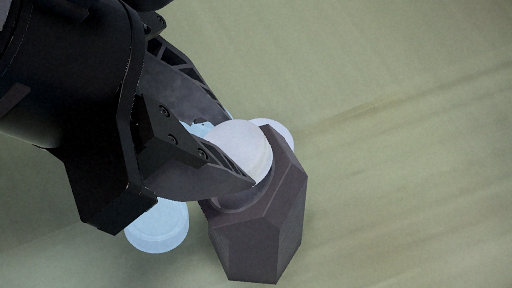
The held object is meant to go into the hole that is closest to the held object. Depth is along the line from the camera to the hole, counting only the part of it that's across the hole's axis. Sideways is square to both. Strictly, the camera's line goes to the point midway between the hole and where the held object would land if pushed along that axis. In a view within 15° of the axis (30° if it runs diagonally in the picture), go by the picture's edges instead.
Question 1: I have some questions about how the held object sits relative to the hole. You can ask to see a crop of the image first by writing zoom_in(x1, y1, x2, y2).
zoom_in(180, 120, 310, 250)
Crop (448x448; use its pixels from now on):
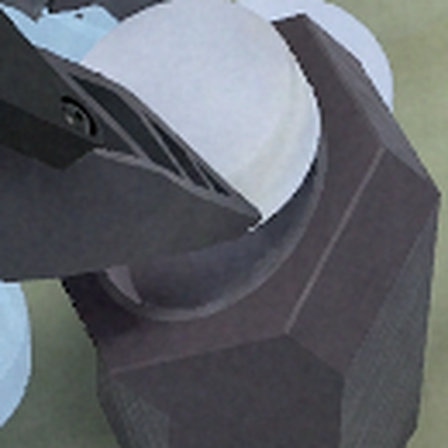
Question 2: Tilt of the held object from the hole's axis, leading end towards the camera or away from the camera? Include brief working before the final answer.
Leading end at [203, 146]
10 mm back along its center line: [179, 105]
If it were straight, that would be at [161, 113]
The difference has a component of 6.7 px towards the camera
At about 5.51 px/mm, that's 6.7 / 5.51 = 1.2 mm
Its rear end leans asin(1.2 / 10) = 7° that way, so its leading end points away from the camera
Answer: Away
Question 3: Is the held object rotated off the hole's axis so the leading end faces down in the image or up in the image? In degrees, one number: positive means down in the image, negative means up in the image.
13
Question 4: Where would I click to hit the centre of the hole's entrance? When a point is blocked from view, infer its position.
[205, 190]
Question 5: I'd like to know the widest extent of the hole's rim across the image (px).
263 px
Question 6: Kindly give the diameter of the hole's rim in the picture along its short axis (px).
191 px
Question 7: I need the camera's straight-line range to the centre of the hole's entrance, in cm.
60.1 cm
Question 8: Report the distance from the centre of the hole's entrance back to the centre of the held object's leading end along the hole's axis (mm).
5.0 mm
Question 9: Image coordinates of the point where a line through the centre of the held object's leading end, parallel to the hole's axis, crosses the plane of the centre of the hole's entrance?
[223, 162]
